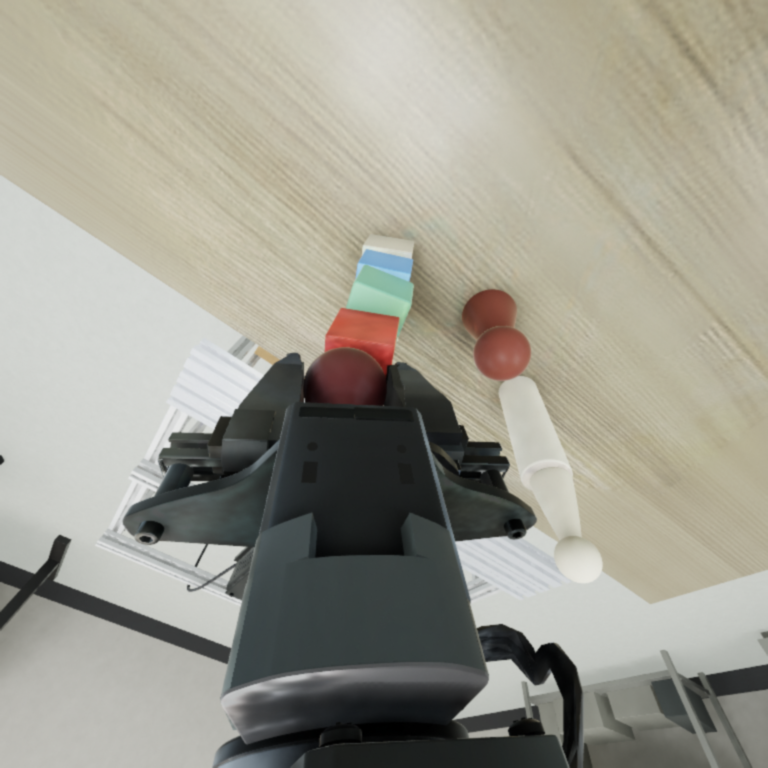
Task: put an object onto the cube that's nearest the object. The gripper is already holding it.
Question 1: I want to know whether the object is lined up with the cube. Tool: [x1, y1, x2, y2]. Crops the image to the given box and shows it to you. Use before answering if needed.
[300, 300, 440, 440]
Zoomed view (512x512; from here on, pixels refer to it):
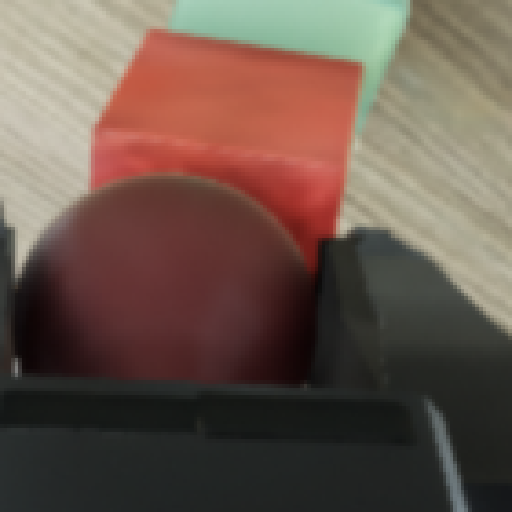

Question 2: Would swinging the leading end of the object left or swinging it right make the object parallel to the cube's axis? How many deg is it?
Right, 10°

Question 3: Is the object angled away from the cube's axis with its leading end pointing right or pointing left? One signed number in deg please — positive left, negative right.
10
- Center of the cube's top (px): [207, 257]
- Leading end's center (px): [167, 277]
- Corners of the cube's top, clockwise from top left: [90, 121], [353, 171], [312, 379], [77, 334]
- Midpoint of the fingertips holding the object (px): [167, 296]
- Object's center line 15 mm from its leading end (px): [165, 359]
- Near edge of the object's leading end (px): [203, 170]
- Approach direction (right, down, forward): [0.11, -0.57, 0.82]
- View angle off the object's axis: 35°
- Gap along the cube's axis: 5 mm
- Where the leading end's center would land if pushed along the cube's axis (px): [176, 253]
